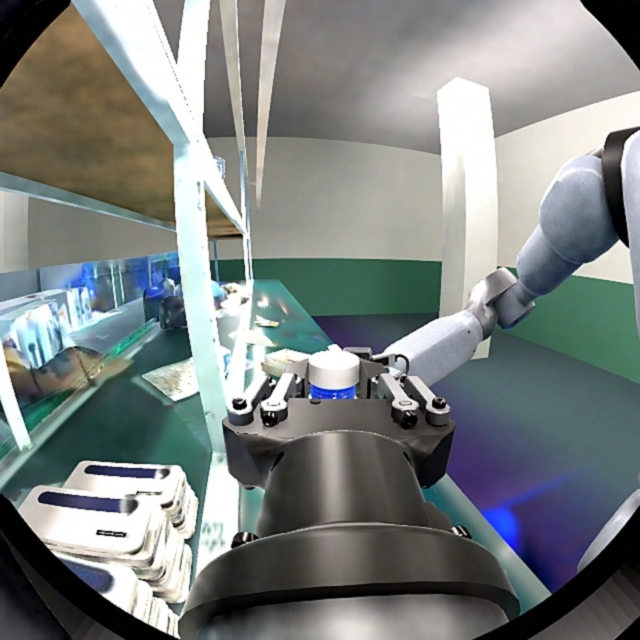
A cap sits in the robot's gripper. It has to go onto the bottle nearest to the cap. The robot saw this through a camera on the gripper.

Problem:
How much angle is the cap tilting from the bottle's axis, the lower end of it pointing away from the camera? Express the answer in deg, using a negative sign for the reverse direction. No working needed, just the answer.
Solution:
2
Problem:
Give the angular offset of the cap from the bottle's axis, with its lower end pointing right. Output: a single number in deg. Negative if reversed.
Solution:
0
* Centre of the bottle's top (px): [333, 381]
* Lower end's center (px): [333, 378]
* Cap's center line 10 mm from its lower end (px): [333, 365]
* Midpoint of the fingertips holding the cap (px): [333, 361]
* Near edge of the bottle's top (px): [332, 390]
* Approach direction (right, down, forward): [-0.01, 0.98, 0.20]
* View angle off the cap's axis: 66 deg
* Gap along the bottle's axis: 1.6 mm
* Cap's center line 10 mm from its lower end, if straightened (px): [333, 365]
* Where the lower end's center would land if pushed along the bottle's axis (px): [333, 380]
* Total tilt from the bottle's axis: 2 deg
